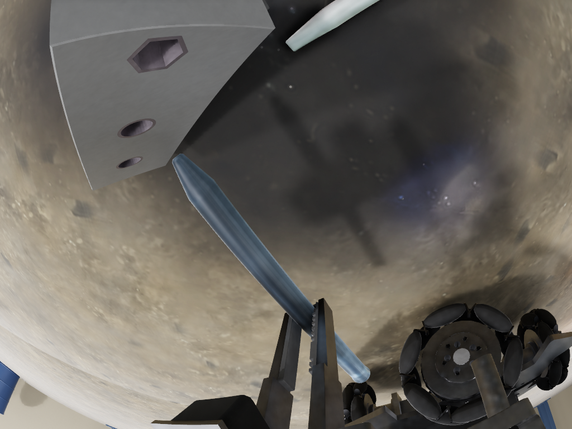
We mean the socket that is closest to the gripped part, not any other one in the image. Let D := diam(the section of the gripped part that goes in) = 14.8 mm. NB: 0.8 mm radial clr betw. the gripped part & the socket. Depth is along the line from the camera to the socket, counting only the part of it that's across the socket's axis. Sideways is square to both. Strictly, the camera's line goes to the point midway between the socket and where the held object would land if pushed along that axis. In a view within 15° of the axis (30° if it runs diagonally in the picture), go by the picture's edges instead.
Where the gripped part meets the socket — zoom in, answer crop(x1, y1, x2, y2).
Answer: crop(40, 20, 270, 250)
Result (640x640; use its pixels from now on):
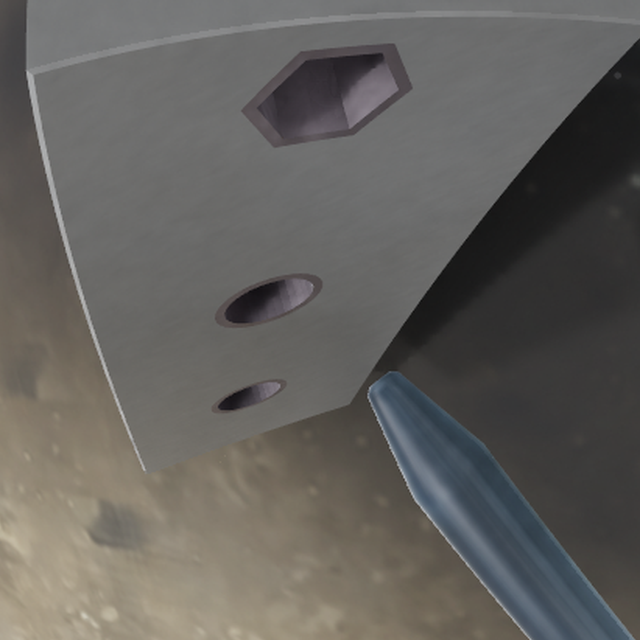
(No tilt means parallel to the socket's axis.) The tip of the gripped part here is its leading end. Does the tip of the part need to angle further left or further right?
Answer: Further right
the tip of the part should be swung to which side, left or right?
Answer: right
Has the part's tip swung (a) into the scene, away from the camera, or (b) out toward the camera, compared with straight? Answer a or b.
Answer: b
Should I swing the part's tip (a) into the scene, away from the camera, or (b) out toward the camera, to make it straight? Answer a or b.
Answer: a
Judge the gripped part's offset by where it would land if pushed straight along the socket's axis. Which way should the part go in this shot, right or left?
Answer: It should go left.
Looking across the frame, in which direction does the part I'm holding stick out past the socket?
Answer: To the right.
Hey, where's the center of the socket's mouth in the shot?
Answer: (269, 301)
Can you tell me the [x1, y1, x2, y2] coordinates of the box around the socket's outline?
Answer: [224, 278, 313, 323]
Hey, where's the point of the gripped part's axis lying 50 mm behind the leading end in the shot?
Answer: (556, 606)
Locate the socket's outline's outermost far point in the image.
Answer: (275, 316)
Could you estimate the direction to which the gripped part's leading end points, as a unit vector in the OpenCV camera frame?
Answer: [-0.53, -0.76, -0.38]
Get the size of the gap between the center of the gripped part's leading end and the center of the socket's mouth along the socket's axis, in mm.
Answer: 21 mm
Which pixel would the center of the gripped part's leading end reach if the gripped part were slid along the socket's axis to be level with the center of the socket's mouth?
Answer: (343, 264)
